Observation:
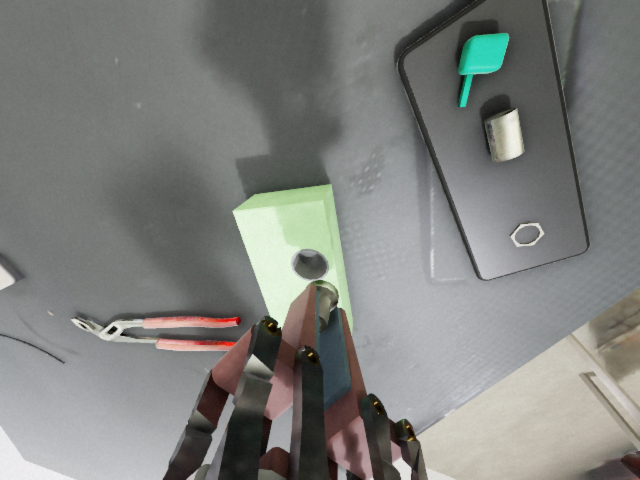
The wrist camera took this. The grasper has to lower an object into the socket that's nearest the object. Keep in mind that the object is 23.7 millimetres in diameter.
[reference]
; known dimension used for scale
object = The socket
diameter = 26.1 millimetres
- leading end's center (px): [322, 293]
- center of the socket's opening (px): [309, 265]
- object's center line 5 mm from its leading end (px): [320, 298]
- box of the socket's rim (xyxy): [293, 250, 326, 279]
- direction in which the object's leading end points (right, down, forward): [0.19, -0.46, 0.87]
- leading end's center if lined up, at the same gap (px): [303, 281]
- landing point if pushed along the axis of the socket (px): [326, 276]

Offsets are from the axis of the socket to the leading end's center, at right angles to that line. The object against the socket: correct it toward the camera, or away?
toward the camera

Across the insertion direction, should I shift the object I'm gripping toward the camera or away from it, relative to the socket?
I should shift it toward the camera.
